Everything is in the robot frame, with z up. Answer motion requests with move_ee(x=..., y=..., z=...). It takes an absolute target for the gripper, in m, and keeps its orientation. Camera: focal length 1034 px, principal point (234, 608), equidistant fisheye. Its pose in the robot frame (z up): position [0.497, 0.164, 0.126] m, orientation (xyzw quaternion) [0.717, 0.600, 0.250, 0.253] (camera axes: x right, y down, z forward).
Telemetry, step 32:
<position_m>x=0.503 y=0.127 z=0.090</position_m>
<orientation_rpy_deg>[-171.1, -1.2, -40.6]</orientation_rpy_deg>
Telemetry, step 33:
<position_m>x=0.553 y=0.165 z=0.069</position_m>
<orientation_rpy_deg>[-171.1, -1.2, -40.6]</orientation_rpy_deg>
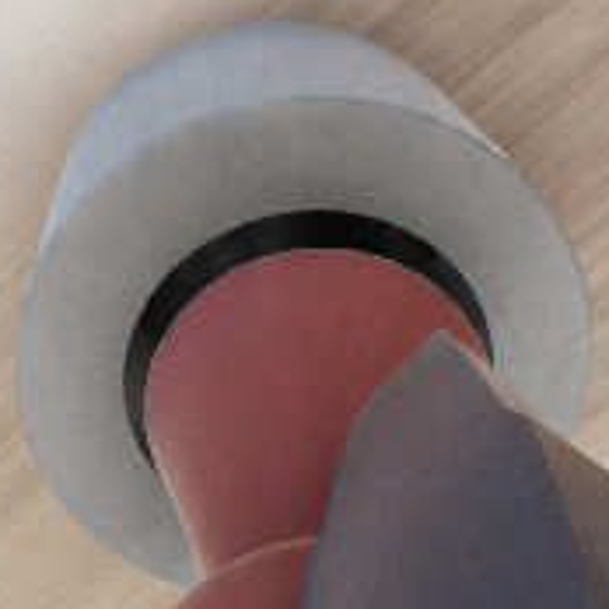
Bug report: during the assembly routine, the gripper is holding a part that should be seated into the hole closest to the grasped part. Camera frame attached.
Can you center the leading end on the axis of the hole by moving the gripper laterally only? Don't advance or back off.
move_ee(x=0.553, y=0.165, z=0.069)
